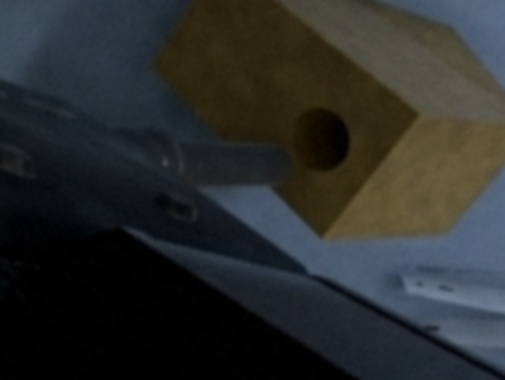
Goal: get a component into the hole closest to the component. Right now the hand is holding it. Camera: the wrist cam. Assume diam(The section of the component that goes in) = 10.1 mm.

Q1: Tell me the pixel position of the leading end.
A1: (276, 164)
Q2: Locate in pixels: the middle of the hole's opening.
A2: (319, 139)
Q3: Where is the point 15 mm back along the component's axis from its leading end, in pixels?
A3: (221, 164)
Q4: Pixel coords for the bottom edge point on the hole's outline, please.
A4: (319, 172)
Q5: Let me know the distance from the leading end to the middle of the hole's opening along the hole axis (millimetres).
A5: 13.8
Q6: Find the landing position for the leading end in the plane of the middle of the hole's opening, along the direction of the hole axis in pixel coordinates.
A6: (323, 166)
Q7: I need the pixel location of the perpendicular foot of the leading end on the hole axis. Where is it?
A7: (273, 136)
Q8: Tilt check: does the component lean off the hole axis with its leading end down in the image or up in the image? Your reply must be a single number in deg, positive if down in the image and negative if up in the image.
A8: -1
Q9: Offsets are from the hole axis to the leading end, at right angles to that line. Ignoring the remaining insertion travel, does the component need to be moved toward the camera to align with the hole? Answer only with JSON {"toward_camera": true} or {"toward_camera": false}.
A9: {"toward_camera": false}
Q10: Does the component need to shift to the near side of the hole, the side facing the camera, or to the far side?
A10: far
